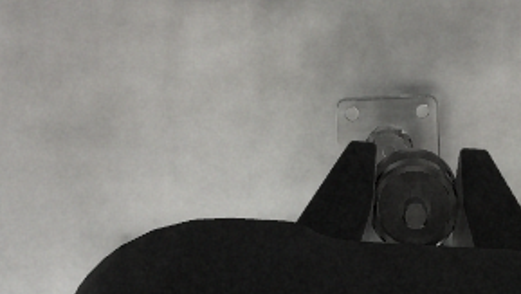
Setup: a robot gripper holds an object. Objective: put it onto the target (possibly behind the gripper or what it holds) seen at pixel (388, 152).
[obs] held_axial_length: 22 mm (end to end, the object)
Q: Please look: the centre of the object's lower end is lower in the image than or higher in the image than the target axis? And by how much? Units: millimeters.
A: 6.2 mm lower
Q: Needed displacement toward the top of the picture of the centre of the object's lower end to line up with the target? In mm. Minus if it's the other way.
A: 6.2
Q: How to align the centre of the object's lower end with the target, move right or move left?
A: left
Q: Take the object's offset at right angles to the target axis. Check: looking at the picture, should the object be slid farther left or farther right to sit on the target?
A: Farther left
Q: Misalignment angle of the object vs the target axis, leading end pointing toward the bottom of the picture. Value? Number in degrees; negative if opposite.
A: -4
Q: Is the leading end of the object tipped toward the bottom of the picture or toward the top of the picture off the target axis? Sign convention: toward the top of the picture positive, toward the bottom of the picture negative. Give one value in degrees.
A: 4
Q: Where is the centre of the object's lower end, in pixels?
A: (412, 193)
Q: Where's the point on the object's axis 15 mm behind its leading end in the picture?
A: (414, 208)
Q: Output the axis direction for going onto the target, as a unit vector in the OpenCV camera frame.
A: [-0.09, 0.07, 0.99]
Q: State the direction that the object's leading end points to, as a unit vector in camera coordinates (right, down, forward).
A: [-0.10, 0.00, 0.99]
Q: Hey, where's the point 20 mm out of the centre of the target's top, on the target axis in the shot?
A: (388, 159)
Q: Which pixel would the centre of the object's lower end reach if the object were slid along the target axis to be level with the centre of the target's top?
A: (411, 190)
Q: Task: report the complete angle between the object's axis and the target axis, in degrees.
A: 4
